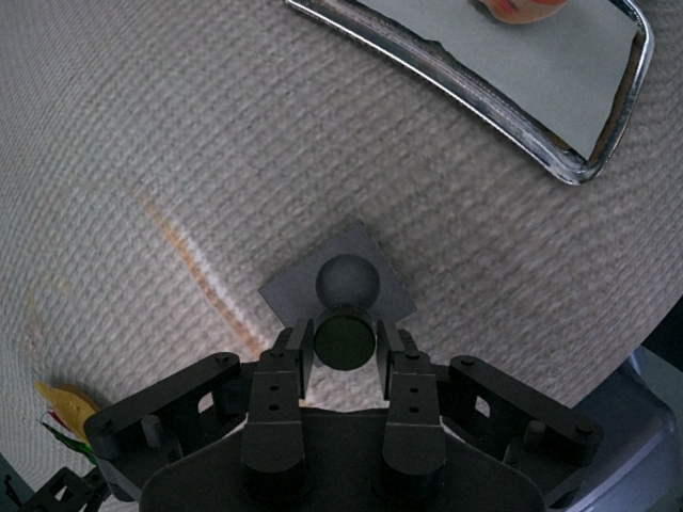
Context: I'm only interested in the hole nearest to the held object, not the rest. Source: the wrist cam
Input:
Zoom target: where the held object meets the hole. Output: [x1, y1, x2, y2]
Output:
[230, 230, 440, 440]
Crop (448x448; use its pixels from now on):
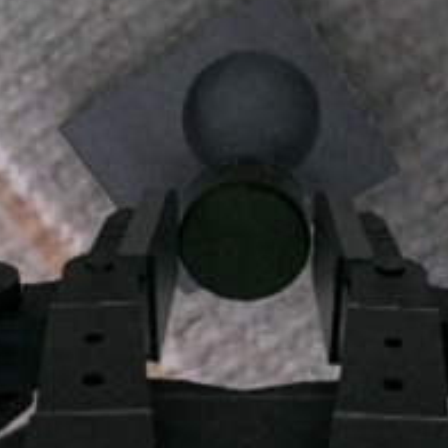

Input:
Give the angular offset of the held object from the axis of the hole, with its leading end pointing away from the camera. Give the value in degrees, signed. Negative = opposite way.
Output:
0

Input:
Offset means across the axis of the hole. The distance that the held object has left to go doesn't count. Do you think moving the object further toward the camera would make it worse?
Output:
No

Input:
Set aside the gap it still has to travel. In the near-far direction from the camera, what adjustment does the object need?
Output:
Move it nearer the camera.

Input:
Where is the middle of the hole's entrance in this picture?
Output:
x=251, y=118

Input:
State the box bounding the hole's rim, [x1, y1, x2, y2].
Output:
[181, 50, 320, 183]

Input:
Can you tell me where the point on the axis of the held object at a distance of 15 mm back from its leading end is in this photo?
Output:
x=244, y=240

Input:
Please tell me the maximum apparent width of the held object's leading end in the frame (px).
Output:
129 px

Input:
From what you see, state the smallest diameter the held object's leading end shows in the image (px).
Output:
117 px

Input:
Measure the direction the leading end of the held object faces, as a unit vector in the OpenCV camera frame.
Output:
[0.02, -0.20, 0.98]

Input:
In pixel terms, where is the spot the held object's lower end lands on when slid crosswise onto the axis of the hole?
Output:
x=250, y=138

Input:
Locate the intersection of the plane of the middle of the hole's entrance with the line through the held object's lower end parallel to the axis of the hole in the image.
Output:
x=246, y=189
